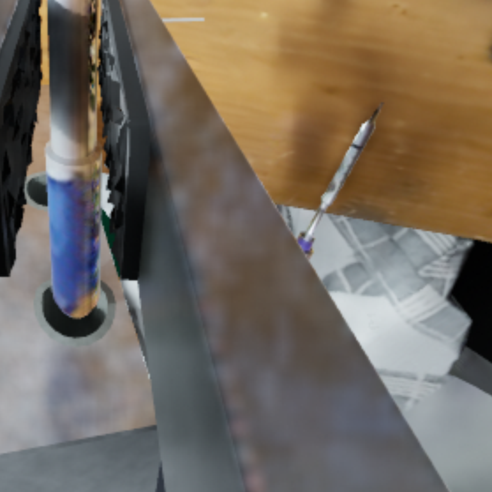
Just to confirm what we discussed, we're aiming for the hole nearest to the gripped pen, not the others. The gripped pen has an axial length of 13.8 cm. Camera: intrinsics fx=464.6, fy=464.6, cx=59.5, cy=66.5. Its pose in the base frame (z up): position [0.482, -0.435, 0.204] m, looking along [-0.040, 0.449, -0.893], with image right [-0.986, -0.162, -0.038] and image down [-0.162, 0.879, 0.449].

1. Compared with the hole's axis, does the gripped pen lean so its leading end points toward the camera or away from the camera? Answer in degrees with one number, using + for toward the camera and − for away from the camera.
4
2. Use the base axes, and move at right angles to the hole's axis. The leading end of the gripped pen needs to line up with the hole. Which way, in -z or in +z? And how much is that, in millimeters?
-z, 3 mm
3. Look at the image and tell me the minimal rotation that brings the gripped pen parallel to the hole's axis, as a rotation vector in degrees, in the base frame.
[-4, -1, 0]
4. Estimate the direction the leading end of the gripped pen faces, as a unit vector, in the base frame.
[-0.18, 0.98, 0.08]
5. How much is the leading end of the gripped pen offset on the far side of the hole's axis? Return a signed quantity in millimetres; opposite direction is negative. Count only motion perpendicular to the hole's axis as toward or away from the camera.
-3
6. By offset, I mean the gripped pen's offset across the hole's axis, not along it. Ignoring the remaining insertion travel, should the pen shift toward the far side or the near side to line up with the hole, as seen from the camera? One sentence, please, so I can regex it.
It should shift toward the far side.
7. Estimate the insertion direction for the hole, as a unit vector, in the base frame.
[-0.18, 0.98, 0.00]
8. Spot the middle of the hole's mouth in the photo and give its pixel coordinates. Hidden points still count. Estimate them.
(74, 304)
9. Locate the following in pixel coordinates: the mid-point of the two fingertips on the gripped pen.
(70, 31)
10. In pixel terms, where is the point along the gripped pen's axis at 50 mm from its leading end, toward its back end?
(74, 133)
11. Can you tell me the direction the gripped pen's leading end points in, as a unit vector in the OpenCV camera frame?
[0.02, 0.92, 0.38]
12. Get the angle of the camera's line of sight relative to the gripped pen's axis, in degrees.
41°
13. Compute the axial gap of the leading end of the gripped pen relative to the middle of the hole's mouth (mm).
5 mm
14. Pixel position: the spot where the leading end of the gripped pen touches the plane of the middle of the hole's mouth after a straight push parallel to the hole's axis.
(76, 316)
